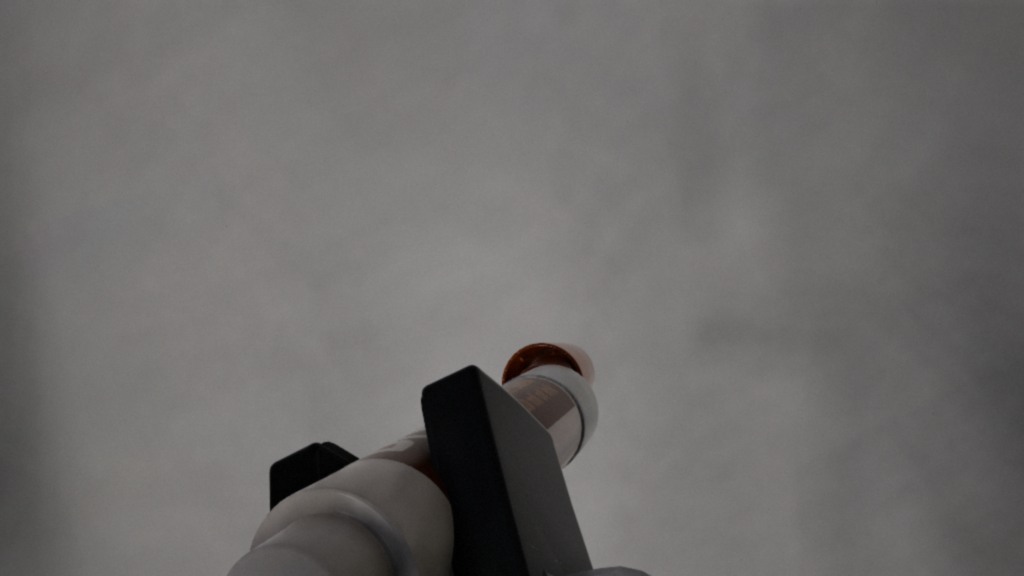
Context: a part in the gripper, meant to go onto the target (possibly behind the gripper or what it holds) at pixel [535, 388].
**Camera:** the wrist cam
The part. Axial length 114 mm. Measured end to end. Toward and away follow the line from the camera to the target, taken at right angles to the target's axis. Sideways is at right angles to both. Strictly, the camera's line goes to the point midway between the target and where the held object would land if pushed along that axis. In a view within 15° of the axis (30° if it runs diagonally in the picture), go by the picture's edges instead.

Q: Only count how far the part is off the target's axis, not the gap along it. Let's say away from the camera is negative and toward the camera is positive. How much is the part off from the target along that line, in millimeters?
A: +3.5 mm
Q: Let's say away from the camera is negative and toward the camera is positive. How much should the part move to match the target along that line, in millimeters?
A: -3.5 mm
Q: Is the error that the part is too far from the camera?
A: No
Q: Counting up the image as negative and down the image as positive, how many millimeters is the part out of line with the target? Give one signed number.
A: +5.5 mm
